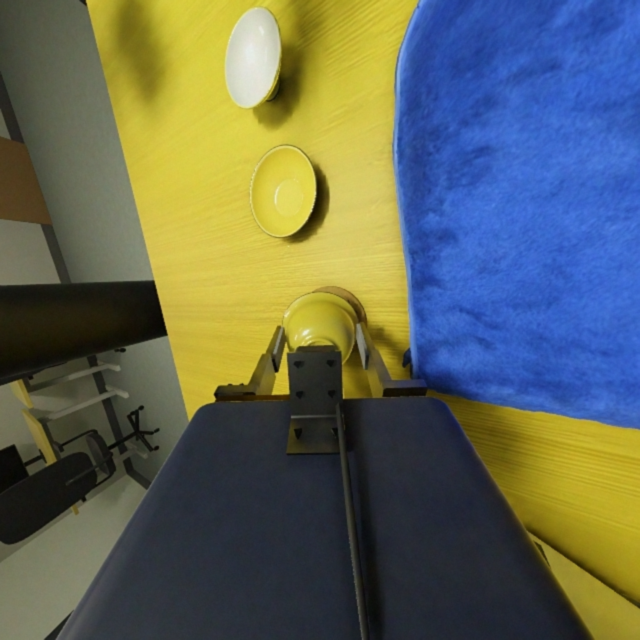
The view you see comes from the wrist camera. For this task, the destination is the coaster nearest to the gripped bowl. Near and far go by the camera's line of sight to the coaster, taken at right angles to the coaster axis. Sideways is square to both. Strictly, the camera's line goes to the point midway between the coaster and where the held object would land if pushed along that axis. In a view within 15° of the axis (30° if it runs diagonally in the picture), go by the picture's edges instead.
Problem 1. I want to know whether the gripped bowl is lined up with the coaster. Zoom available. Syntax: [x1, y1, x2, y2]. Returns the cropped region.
[260, 260, 390, 390]
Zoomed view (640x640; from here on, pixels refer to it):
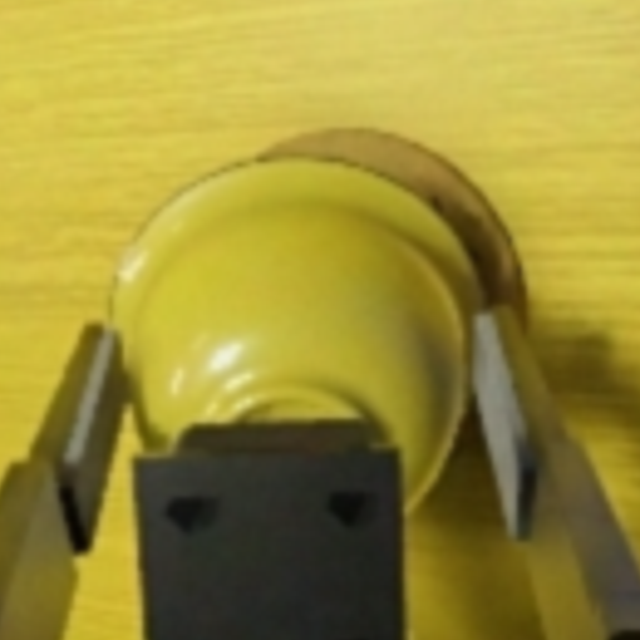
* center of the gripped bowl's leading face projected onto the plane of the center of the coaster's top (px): (342, 311)
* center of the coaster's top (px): (345, 310)
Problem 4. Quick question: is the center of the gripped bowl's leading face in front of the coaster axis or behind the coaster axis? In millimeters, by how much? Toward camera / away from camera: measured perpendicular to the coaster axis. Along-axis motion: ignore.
1 mm behind
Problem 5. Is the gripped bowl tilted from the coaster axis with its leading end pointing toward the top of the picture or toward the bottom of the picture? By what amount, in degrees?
22° up
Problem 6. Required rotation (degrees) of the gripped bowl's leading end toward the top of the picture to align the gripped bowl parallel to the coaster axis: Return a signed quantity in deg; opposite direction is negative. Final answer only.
-22
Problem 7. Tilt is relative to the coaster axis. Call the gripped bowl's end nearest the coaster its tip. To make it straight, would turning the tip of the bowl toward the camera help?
Yes
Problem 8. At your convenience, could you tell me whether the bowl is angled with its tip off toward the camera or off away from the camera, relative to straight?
Away
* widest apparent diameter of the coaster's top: 362 px
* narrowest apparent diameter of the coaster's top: 322 px
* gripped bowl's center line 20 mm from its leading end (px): (296, 378)
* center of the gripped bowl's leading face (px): (297, 338)
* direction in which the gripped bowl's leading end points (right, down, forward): [0.02, -0.40, 0.92]
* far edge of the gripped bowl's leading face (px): (159, 440)
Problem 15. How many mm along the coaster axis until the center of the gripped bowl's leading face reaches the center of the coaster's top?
Unclear from this far: probably 13 to 39 mm. A closer look would help.
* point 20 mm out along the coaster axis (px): (313, 329)
